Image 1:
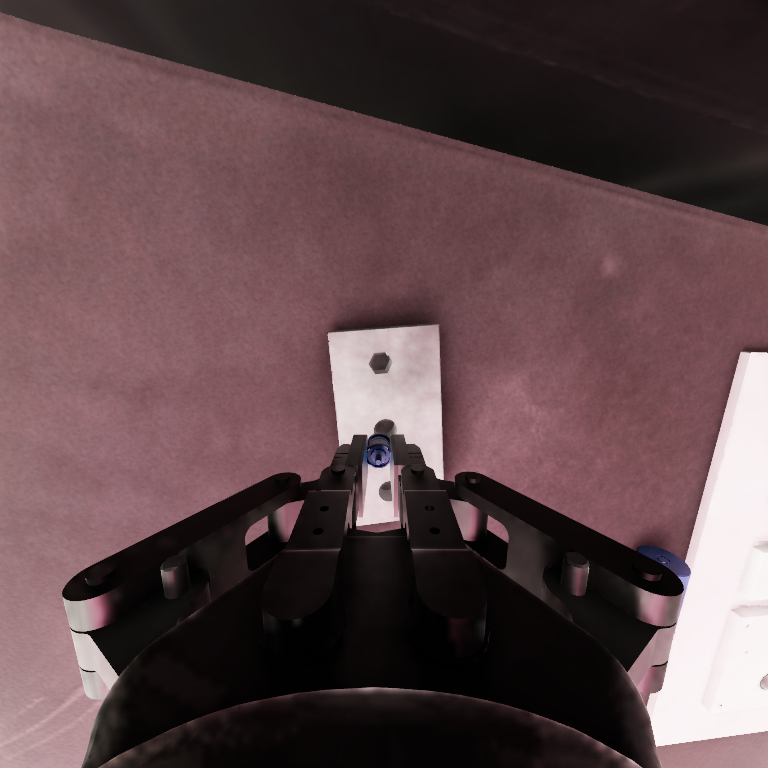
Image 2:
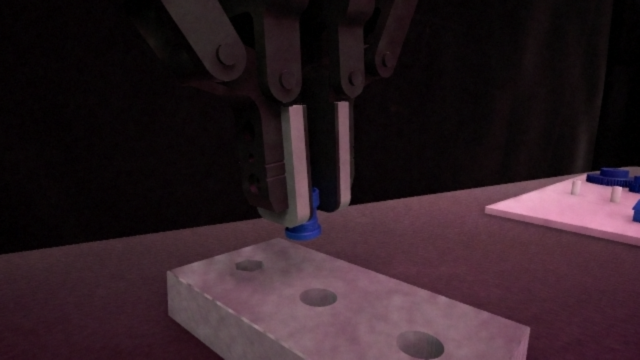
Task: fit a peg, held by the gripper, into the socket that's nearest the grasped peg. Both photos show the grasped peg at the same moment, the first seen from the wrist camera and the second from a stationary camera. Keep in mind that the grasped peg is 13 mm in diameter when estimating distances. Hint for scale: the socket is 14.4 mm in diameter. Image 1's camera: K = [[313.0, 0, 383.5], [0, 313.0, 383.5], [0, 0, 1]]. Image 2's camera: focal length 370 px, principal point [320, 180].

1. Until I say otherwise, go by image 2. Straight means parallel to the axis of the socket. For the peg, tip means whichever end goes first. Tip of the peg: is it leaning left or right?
Right.
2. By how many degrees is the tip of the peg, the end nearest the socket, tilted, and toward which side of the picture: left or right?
5.4° to the right
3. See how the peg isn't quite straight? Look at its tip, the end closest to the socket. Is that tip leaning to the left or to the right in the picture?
Right
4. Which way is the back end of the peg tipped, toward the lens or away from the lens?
Toward the lens
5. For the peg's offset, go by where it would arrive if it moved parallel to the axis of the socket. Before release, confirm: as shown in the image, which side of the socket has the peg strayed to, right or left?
Left
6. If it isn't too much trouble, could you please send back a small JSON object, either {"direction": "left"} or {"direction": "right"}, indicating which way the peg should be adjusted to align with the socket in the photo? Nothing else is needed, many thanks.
{"direction": "right"}
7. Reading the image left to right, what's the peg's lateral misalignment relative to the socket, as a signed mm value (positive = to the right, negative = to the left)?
-6 mm
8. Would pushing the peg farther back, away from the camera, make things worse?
No
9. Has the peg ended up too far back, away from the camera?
No
